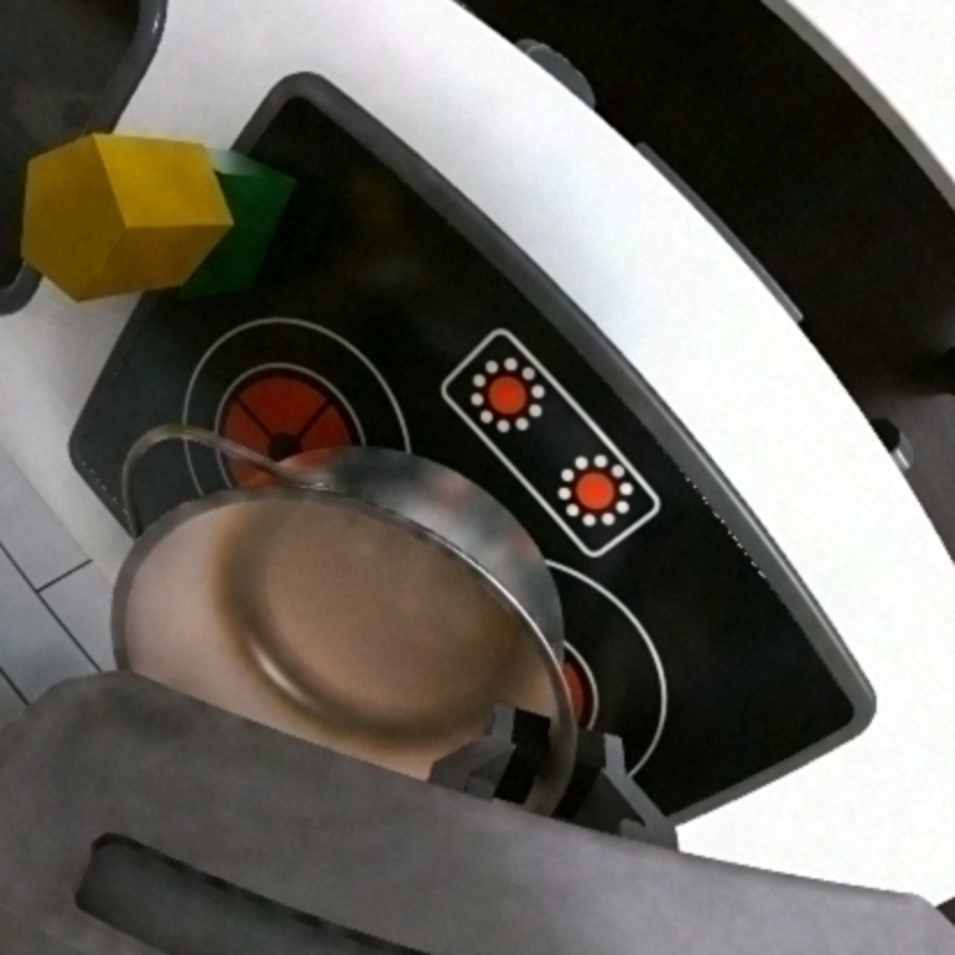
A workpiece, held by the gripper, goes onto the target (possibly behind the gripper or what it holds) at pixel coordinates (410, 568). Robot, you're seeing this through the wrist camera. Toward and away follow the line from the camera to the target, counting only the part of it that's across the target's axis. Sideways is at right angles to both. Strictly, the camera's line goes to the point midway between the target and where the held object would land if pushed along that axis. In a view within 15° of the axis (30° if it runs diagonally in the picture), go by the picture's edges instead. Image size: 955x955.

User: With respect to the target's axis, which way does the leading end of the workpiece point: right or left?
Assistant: Left

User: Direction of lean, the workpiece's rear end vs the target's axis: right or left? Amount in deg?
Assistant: Right, 7.4°
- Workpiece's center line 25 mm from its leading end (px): x=356, y=655
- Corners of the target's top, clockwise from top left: x=293, y=88, x=861, y=717, x=482, y=887, x=75, y=452
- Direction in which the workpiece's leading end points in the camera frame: [0.31, -0.45, 0.84]
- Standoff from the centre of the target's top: 24.1 mm
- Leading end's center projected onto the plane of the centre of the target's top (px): x=414, y=572
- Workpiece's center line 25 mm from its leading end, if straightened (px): x=346, y=648
